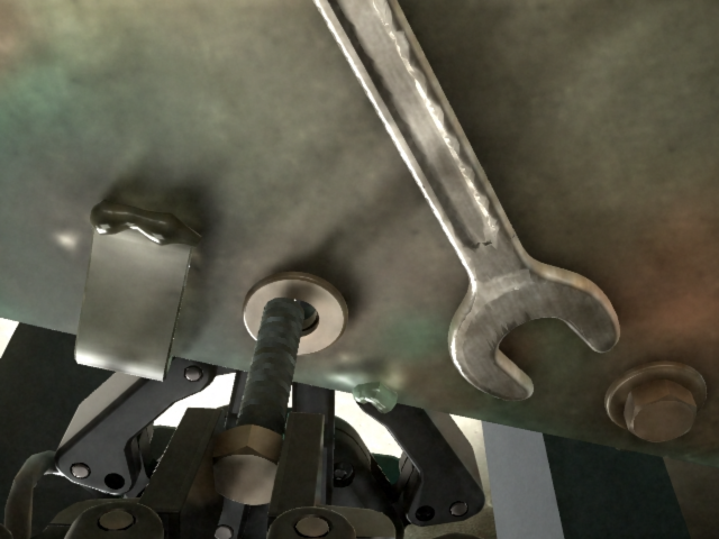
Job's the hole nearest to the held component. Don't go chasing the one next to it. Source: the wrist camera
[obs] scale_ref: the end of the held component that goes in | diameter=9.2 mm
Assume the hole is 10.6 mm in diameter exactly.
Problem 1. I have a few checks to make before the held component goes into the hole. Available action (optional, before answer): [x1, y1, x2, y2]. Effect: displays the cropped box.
[170, 230, 370, 430]
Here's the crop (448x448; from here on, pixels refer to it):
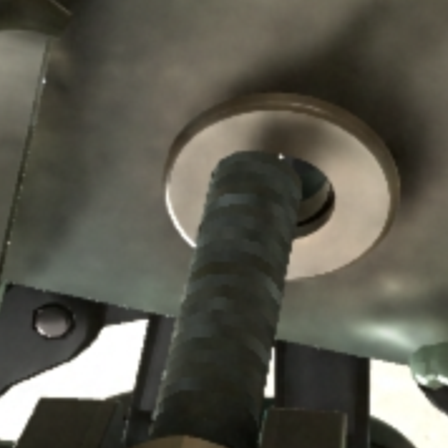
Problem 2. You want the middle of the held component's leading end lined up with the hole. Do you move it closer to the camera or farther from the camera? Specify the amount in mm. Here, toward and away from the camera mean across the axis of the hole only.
farther, 3.1 mm
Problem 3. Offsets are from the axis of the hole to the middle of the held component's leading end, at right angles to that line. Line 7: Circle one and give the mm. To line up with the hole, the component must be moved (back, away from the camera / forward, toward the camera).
Back, away from the camera, 3.1 mm
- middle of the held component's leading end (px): (257, 180)
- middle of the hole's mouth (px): (280, 197)
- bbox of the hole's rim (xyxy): [224, 154, 335, 239]
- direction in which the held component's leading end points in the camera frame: [0.07, -0.61, 0.79]
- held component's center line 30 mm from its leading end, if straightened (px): (227, 403)
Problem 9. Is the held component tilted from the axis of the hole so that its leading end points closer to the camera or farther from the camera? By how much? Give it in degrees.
closer, 1°
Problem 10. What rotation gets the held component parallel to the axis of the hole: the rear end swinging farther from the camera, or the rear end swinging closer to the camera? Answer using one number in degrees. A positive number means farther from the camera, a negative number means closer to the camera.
-1
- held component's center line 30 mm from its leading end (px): (209, 406)
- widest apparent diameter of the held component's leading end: 92 px
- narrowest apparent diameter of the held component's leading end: 68 px
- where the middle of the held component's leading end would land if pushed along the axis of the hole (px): (258, 171)
